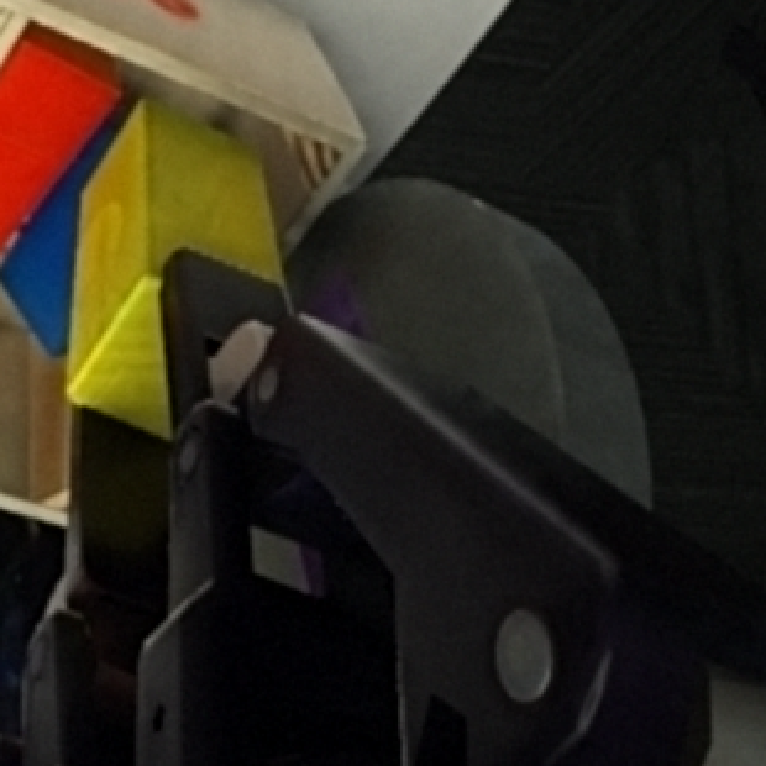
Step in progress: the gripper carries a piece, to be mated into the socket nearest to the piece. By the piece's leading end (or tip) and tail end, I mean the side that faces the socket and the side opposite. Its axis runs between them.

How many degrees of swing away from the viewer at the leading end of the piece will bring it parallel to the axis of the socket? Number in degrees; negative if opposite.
6

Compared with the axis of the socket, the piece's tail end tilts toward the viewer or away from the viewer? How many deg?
Away, 6°
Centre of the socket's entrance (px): [335, 450]
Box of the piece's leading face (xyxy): [194, 148, 299, 463]
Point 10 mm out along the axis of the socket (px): [295, 435]
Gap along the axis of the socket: 33 mm
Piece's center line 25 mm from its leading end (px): [126, 236]

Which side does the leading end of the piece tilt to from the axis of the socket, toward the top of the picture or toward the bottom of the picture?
Down

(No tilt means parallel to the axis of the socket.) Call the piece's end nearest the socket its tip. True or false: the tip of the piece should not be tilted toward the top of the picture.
False
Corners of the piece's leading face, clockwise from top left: [260, 148], [299, 346], [210, 463], [194, 245]

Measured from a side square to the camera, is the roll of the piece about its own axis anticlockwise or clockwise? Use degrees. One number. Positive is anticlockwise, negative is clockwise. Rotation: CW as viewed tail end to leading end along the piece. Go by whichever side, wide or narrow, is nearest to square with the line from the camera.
-34
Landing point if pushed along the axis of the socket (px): [370, 344]
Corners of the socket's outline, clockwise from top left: [341, 278], [444, 551], [328, 669], [258, 378]
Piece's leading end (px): [238, 288]
